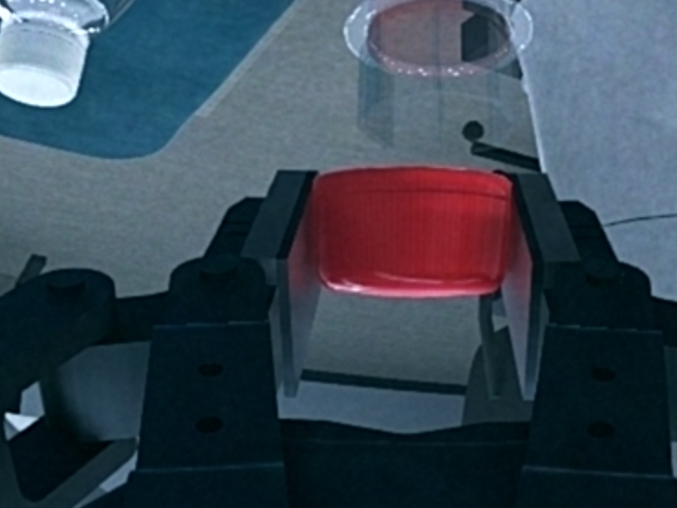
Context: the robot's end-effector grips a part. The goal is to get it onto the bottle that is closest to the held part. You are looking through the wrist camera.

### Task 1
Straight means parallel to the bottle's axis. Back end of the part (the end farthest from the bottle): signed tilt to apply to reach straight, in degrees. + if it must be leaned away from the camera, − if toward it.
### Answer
-13°
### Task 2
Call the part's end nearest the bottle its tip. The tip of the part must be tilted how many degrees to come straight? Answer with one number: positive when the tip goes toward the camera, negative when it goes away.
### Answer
-13°
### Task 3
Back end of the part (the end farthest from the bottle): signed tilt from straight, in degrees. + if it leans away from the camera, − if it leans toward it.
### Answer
13°
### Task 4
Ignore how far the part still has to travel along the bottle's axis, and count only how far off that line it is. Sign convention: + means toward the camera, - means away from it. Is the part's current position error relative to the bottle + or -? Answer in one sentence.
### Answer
The error is -.
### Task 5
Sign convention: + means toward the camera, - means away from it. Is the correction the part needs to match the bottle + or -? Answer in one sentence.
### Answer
The correction is +.
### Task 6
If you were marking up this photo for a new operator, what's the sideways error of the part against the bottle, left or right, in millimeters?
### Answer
Left, 4.4 mm
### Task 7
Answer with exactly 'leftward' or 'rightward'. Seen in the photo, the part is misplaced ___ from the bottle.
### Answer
leftward
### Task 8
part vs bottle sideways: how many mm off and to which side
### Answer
4.4 mm, left
